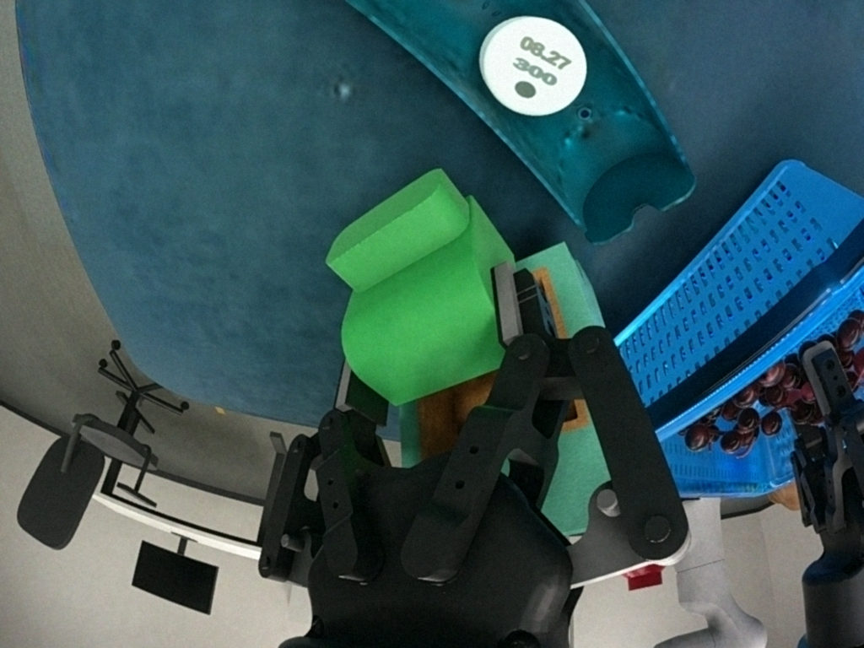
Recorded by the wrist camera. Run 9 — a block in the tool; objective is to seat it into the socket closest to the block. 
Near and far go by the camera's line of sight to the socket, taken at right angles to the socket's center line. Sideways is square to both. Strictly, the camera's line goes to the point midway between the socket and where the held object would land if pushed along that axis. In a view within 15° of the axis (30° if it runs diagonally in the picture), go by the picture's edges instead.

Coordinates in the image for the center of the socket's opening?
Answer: [486, 365]

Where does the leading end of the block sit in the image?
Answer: [457, 326]

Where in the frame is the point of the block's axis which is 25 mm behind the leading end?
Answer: [423, 289]

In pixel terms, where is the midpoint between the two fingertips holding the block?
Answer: [436, 317]

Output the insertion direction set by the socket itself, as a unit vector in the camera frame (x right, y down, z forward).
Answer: [0.54, 0.41, 0.74]

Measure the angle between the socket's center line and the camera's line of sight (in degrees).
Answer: 32.6

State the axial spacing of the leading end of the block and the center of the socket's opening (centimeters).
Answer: 1.22

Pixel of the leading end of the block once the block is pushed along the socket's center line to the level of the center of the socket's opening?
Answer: [470, 337]

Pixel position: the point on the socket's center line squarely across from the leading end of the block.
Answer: [473, 356]

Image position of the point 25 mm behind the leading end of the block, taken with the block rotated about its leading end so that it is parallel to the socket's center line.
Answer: [426, 300]

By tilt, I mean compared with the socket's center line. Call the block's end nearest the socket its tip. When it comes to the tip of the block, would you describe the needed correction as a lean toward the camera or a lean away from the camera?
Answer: Away

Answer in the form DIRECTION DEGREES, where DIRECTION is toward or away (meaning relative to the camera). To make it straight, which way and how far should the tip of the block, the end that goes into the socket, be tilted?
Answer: away 14.0

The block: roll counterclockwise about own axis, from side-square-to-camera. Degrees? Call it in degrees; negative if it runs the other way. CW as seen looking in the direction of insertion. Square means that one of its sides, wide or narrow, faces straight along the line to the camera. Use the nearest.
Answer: -29.4

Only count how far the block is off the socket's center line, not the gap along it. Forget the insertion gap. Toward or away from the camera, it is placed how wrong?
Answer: Too far away from the camera

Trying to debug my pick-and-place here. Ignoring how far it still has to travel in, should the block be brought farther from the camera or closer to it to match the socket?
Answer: Closer

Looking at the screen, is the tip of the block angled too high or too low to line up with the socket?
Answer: Too low
